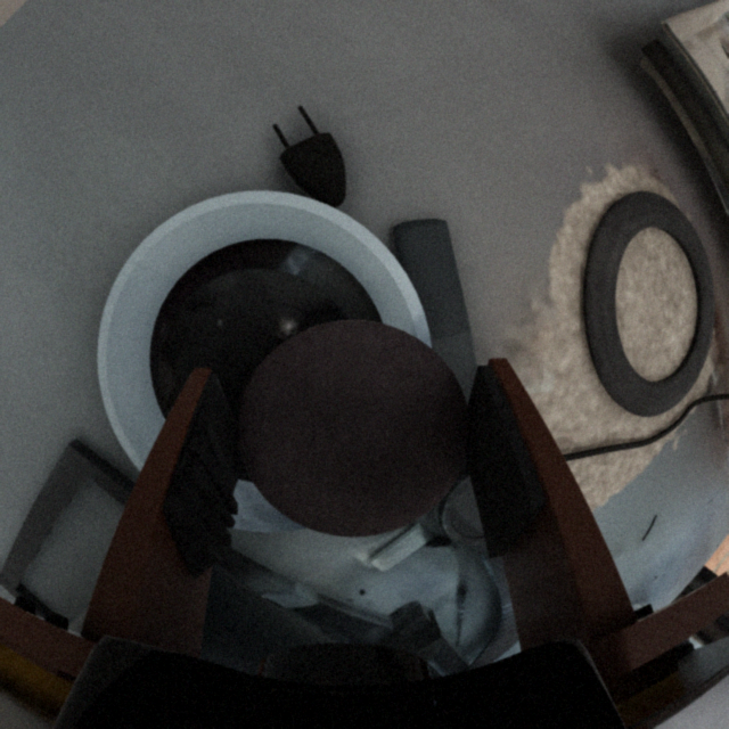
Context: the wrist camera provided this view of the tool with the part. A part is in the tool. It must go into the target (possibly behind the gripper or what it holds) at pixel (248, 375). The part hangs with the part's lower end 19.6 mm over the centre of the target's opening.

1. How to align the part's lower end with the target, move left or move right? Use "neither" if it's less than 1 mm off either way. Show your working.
Leading end at x=353, y=435, target at x=248, y=375
Gap along the axis ≈ 19.6 mm
Pushed straight in, it lands at x=349, y=413
Its miss has a component of 100.0 px right
Scale that way ≈ 3.3 px/mm
Offset = 100.0 / 3.3 = 30.3 mm
Answer: left
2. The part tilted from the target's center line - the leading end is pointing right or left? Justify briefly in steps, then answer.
Leading end at x=353, y=435
10 mm back along its center line: x=353, y=451
If it were straight, that would be at x=356, y=451
The difference has a component of 2.9 px left
At about 4.42 px/mm, that's 2.9 / 4.42 = 0.7 mm
Its back end leans asin(0.7 / 10) = 4° that way, so its leading end points right
Answer: right
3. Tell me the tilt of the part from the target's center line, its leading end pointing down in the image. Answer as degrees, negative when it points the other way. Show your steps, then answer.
Leading end at x=353, y=435
10 mm back along its center line: x=353, y=451
If it were straight, that would be at x=356, y=451
The difference has a component of 0.3 px down in the image
At about 4.04 px/mm, that's 0.3 / 4.04 = 0.1 mm
Its back end leans asin(0.1 / 10) = 1° that way, so its leading end points up in the image
Answer: -1
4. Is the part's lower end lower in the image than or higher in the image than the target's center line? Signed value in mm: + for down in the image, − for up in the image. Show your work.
Leading end at x=353, y=435, target at x=248, y=375
Gap along the axis ≈ 19.6 mm
Pushed straight in, it lands at x=349, y=413
Its miss has a component of 39.0 px down in the image
Scale that way ≈ 3.23 px/mm
Offset = 39.0 / 3.23 = 12.1 mm
Answer: +12.1
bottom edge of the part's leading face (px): x=354, y=529
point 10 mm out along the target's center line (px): x=240, y=382
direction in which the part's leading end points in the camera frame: [-0.03, -0.17, 0.99]
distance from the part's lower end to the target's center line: 32.6 mm
